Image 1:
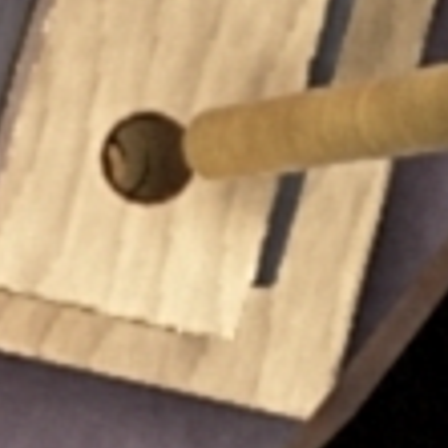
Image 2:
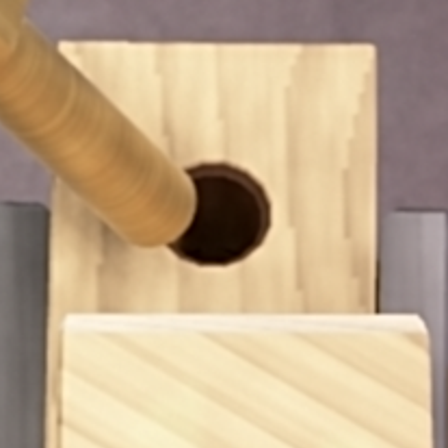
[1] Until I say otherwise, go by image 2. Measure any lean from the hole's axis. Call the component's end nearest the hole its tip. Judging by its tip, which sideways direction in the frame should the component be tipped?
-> Left

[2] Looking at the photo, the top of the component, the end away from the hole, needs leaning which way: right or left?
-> right

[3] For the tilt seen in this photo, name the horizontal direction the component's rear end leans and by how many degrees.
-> Left, 17.9°

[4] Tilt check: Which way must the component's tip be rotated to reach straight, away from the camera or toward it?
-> The tip must be rotated 7.8° toward the camera.

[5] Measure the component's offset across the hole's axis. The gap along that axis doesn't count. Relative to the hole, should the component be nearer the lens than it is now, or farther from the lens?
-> Farther

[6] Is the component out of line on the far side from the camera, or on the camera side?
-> On the camera side, 1.7 mm.

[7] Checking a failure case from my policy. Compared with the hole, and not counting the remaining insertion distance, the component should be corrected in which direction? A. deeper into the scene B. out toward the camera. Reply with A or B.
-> A

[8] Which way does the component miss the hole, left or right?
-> left
